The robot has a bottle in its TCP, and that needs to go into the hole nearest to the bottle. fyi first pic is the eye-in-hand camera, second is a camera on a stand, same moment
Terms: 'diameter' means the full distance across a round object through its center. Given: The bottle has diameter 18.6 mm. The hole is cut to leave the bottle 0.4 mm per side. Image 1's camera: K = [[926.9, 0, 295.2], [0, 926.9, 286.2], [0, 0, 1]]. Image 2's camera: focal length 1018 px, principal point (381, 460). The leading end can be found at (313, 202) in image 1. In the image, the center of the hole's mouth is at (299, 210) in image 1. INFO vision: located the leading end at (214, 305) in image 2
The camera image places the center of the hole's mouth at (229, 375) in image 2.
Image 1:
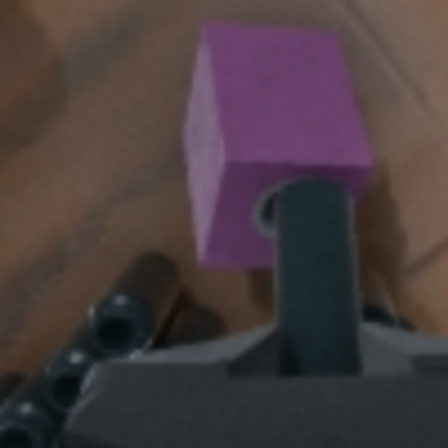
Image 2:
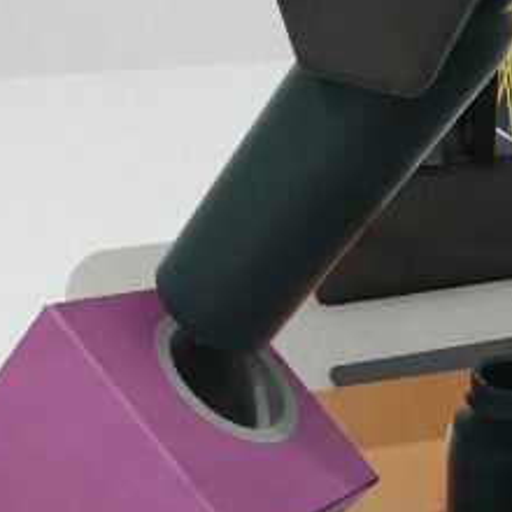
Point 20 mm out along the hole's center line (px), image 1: (313, 273)
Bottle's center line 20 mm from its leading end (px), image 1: (315, 267)
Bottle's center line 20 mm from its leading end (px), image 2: (287, 207)
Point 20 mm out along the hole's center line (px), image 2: (314, 279)
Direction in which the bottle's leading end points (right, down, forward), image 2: [-0.58, 0.54, 0.61]
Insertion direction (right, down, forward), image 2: [-0.64, 0.59, 0.49]
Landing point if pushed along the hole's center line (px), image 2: (194, 328)
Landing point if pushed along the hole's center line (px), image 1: (309, 187)
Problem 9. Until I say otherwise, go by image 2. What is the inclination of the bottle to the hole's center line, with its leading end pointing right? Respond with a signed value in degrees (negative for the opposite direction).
2
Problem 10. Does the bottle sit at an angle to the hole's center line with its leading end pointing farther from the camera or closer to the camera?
Farther
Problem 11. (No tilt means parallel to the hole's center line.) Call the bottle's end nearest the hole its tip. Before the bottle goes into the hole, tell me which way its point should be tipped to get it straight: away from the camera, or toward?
Toward
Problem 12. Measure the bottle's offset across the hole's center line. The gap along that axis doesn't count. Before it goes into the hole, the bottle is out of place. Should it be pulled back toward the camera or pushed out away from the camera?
Pulled back
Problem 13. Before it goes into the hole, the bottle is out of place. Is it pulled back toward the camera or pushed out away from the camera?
Pushed out
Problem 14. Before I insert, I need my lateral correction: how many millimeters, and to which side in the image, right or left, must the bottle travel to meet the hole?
7.9 mm, right
